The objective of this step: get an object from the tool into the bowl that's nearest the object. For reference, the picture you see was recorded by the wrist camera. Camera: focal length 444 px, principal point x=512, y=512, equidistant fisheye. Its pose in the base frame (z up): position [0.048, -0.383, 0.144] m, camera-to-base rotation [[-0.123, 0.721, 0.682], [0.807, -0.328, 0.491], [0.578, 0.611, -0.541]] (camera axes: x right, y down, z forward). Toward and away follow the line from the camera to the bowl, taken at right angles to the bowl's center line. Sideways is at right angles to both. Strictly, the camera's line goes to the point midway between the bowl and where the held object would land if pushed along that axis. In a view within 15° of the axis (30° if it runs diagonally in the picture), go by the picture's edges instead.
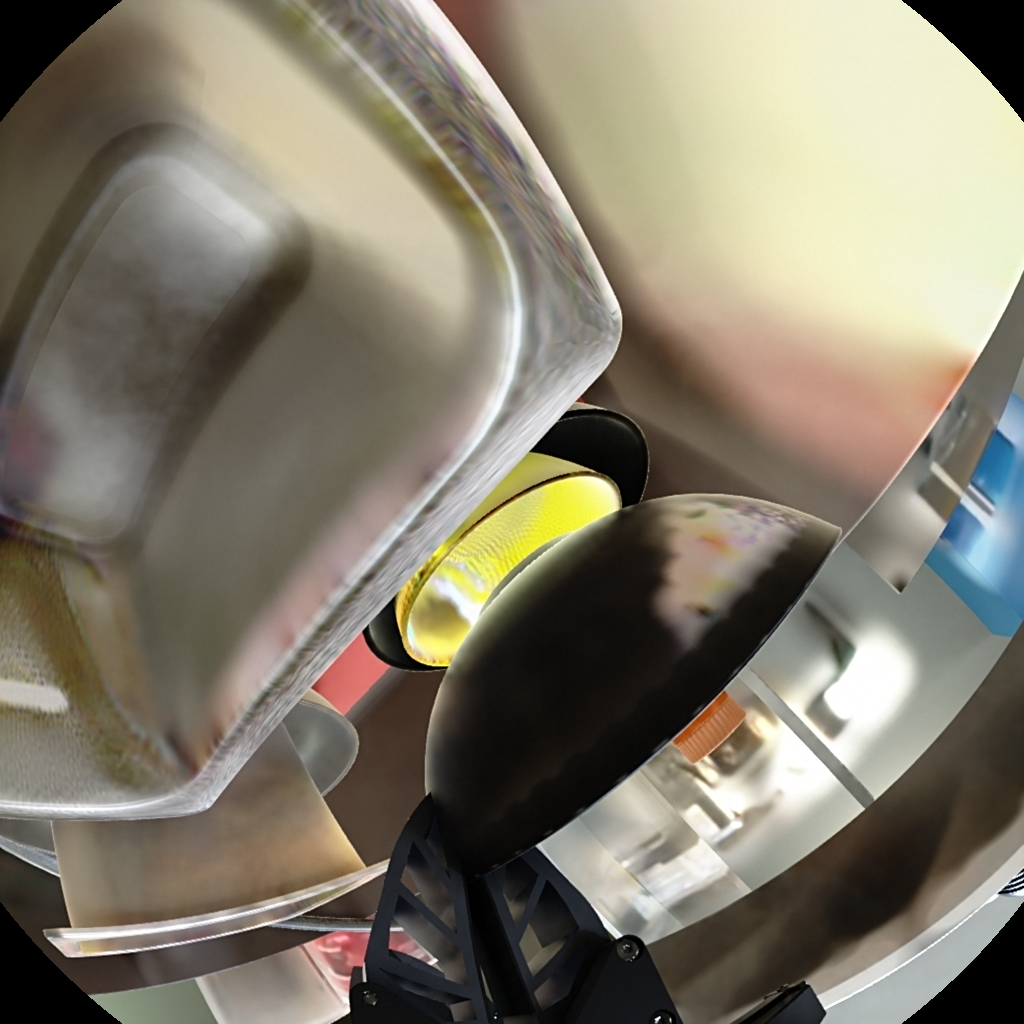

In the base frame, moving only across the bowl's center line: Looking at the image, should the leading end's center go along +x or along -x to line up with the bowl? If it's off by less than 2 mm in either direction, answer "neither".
+x
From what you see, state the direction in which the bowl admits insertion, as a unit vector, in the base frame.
[0.00, 0.00, -1.00]
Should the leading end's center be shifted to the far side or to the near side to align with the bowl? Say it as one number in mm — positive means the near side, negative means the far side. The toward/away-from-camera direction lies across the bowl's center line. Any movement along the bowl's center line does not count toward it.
-7.4
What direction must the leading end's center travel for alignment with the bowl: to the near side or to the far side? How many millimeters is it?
Far side, 7.4 mm
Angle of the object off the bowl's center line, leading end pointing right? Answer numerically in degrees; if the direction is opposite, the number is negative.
-1
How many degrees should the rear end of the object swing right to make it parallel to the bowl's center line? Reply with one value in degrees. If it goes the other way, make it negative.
-1
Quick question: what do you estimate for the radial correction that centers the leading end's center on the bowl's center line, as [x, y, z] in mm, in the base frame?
[8.0, 1.1, 0.0]
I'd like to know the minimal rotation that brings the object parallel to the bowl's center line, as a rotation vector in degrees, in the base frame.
[1, 0, 0]
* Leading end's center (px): x=540, y=592
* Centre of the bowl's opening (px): x=521, y=581
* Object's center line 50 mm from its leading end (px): x=627, y=684
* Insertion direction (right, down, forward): [-0.58, -0.61, 0.54]
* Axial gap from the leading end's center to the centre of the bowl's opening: 12.7 mm
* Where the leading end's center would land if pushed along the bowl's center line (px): x=521, y=570
